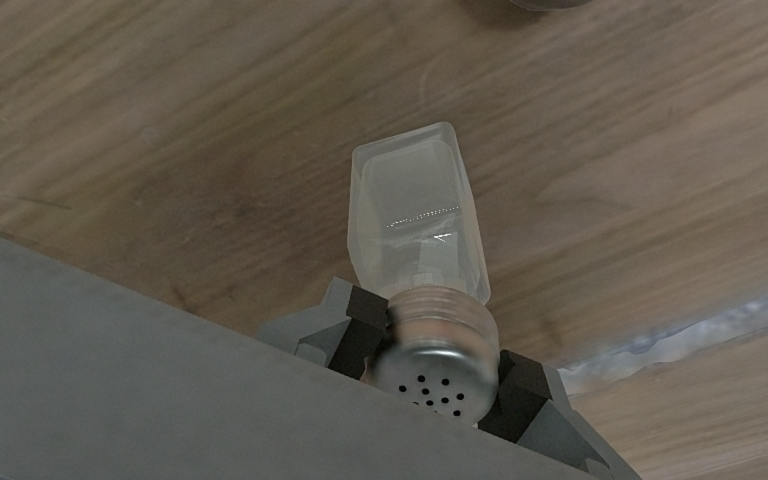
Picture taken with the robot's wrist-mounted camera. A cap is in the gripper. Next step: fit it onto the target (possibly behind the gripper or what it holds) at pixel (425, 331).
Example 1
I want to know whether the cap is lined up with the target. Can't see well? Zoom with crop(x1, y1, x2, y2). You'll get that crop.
crop(320, 240, 530, 450)
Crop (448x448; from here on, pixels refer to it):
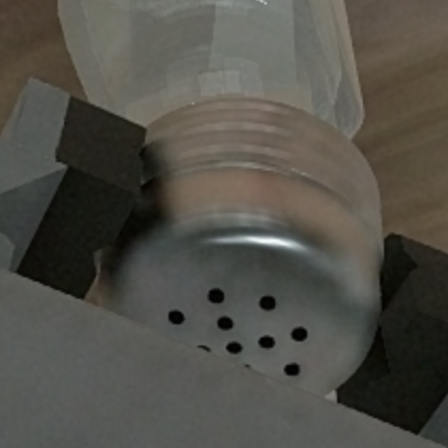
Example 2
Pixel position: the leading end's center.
[243, 207]
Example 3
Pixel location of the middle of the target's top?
[224, 195]
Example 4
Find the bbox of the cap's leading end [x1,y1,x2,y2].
[109, 97, 380, 305]
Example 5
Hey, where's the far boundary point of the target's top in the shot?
[231, 286]
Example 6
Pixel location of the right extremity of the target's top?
[349, 186]
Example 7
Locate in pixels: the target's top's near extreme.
[215, 94]
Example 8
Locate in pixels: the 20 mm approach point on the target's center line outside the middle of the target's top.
[232, 315]
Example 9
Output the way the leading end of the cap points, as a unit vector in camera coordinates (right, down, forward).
[0.11, -0.52, 0.85]
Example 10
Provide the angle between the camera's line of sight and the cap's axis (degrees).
41°
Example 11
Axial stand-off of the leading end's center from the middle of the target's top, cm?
0.20 cm
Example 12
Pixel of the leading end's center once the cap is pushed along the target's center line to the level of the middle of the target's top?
[242, 196]
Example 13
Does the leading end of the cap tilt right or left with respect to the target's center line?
right
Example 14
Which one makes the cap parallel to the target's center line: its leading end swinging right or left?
left
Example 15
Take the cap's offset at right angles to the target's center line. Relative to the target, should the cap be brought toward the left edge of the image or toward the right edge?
It should be brought toward the left edge.
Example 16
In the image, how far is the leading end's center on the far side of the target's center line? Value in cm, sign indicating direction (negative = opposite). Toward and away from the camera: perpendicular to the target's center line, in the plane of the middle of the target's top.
0.04
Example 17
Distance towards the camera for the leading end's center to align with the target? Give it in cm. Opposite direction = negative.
0.04
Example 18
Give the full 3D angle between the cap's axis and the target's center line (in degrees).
6°
